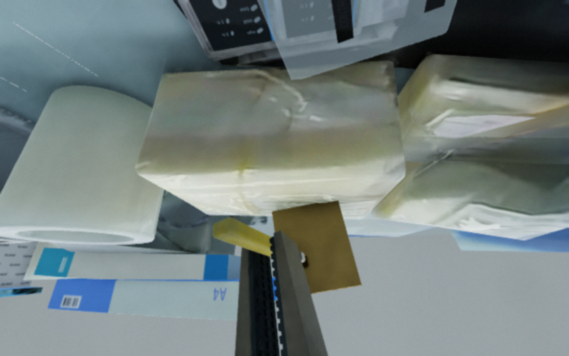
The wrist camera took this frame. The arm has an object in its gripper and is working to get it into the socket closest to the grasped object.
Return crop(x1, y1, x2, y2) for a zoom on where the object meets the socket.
crop(270, 210, 370, 310)
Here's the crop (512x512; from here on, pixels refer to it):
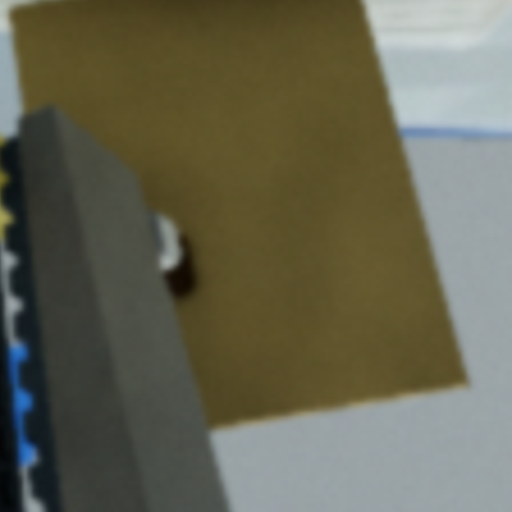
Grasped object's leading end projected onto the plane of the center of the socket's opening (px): [153, 254]
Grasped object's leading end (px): [148, 251]
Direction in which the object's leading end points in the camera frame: [0.44, 0.45, 0.78]

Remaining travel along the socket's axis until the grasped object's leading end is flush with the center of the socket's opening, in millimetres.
Can't tell exactly when looking along the axis: about 2 to 21 mm. A look from the side would help.
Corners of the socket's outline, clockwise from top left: [96, 239], [184, 223], [198, 293], [108, 309]

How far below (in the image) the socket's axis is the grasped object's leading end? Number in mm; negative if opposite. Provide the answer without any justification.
-2

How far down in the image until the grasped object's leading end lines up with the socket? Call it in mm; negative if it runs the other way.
2

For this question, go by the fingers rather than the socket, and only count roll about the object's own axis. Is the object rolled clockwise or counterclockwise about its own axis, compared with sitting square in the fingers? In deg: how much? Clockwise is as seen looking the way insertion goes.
2° clockwise
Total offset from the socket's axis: 2 mm
